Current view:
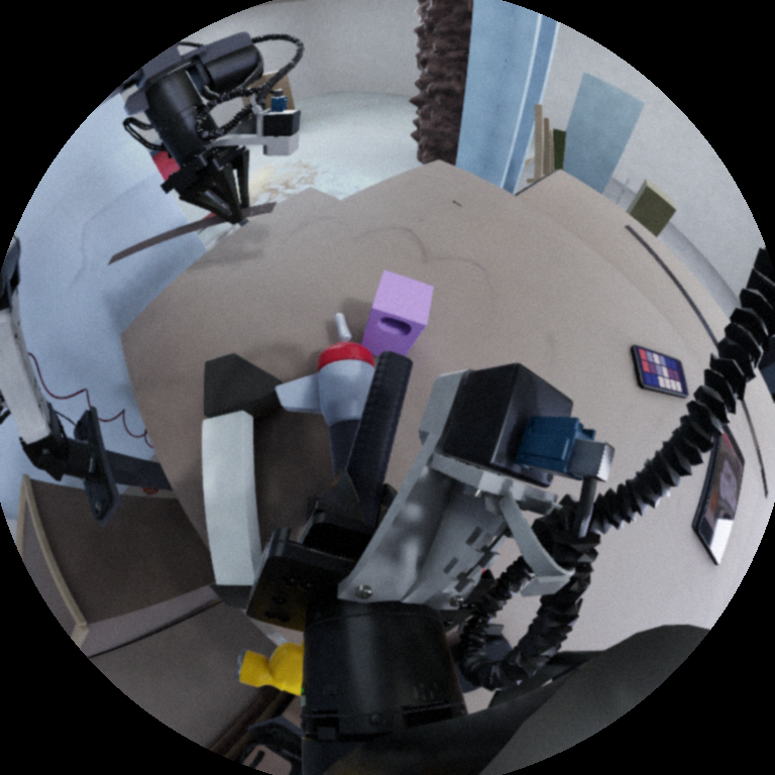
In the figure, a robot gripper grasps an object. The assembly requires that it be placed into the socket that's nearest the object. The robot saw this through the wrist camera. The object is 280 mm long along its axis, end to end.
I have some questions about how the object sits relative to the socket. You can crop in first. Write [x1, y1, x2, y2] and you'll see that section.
[300, 300, 510, 510]
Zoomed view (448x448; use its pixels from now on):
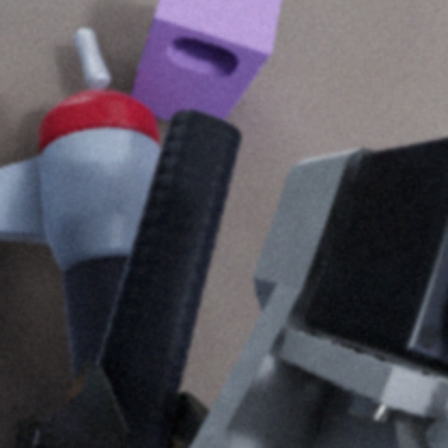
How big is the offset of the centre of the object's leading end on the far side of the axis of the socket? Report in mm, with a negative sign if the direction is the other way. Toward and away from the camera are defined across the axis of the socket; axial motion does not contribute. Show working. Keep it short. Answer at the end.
Leading end at [205, 128], socket at [202, 57]
Gap along the axis ≈ 36.8 mm
Pushed straight in, it lands at [223, 52]
Its miss has a component of 10.4 px nearer to the camera
Scale that way ≈ 1.25 px/mm
Offset = 10.4 / 1.25 = 8.3 mm
Final answer: -8.3
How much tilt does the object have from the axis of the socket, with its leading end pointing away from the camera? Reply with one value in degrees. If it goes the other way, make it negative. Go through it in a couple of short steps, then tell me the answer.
If it were straight, the object would be seen about 64° from end-on
It's seen about 54° from end-on
Its rear end leans 64 - 54 = 10° nearer to the camera, so its leading end points further from the camera
Final answer: 10
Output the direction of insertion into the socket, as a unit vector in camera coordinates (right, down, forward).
[0.22, -0.92, 0.34]
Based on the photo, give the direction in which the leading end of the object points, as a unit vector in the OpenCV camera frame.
[0.23, -0.84, 0.49]
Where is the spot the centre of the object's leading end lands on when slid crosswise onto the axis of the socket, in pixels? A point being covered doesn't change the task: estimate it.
[183, 132]
